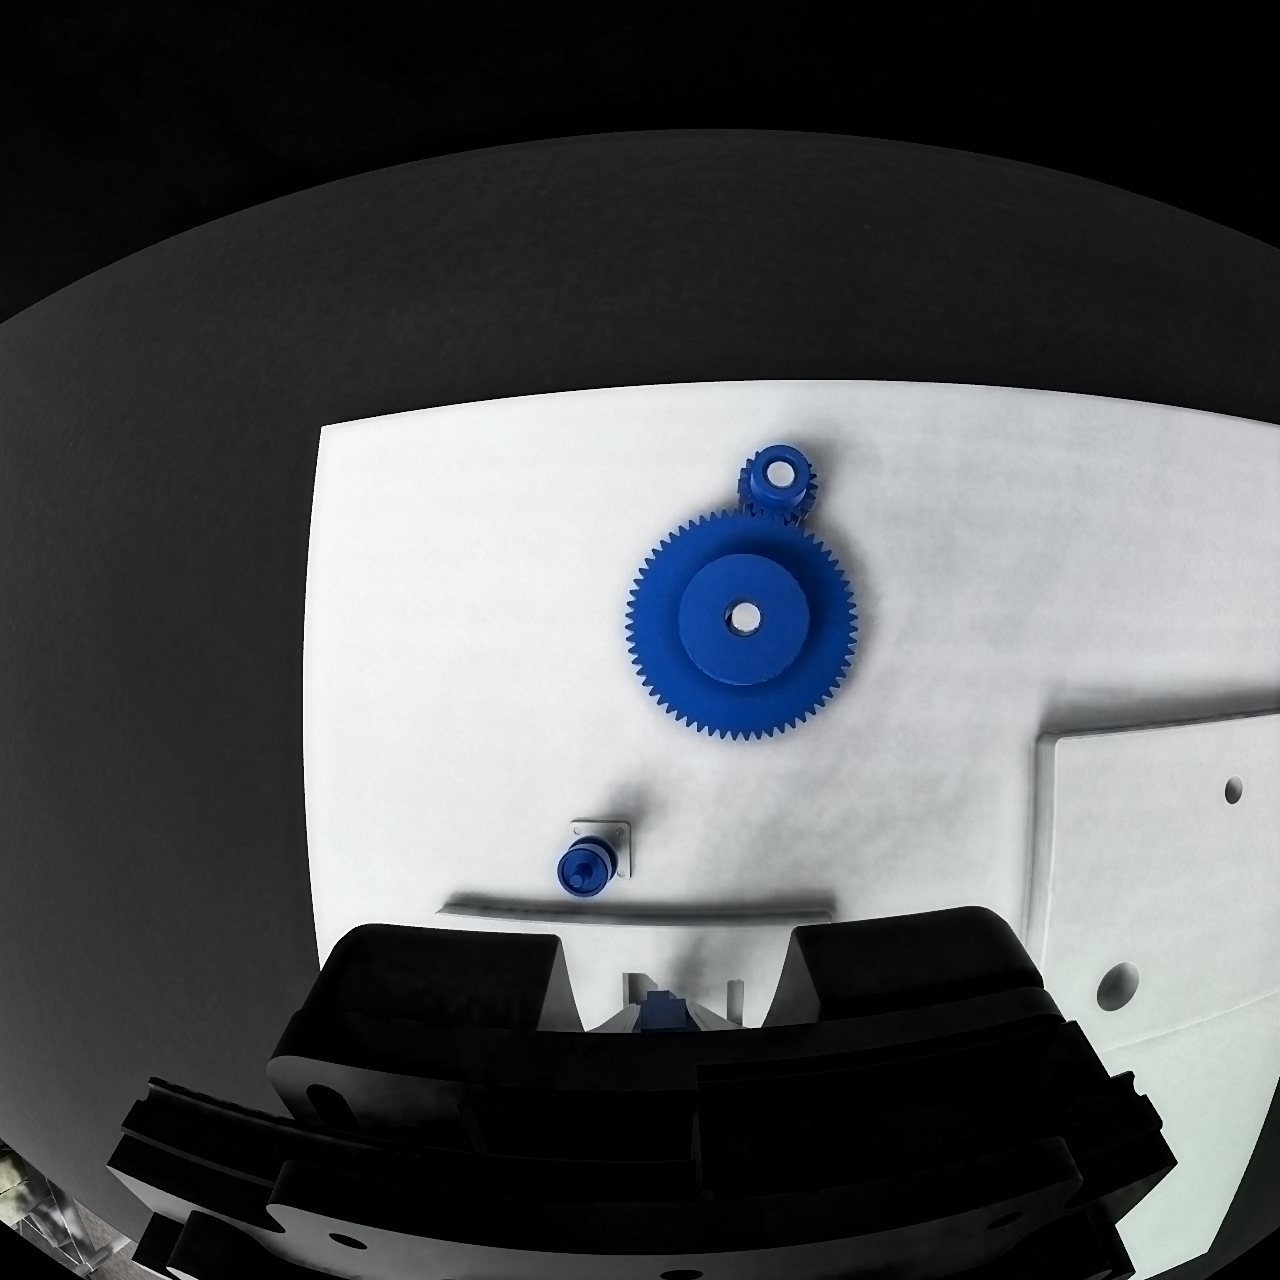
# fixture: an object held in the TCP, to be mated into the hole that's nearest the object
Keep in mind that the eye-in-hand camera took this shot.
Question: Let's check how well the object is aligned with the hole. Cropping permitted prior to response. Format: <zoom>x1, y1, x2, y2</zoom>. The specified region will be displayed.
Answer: <zoom>580, 920, 730, 1070</zoom>
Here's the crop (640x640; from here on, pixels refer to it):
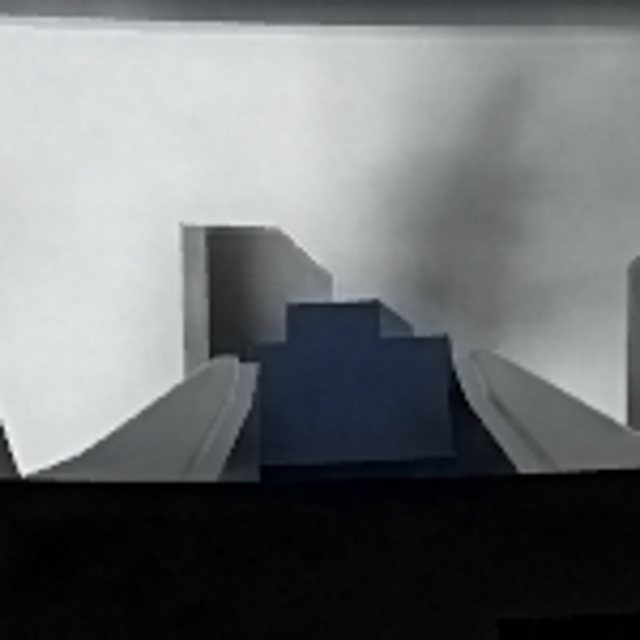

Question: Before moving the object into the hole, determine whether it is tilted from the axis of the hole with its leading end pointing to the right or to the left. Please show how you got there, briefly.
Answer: Leading end at (354, 411)
10 mm back along its center line: (357, 483)
If it were straight, that would be at (340, 481)
The difference has a component of 16.6 px to the right
At about 16.32 px/mm, that's 16.6 / 16.32 = 1.0 mm
Its rear end leans asin(1.0 / 10) = 6° that way, so its leading end points to the left
=> Left
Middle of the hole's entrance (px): (258, 348)
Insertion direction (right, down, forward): [0.12, 0.09, 0.99]
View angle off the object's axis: 28°
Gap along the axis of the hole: 8.4 mm
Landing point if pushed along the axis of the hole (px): (364, 356)
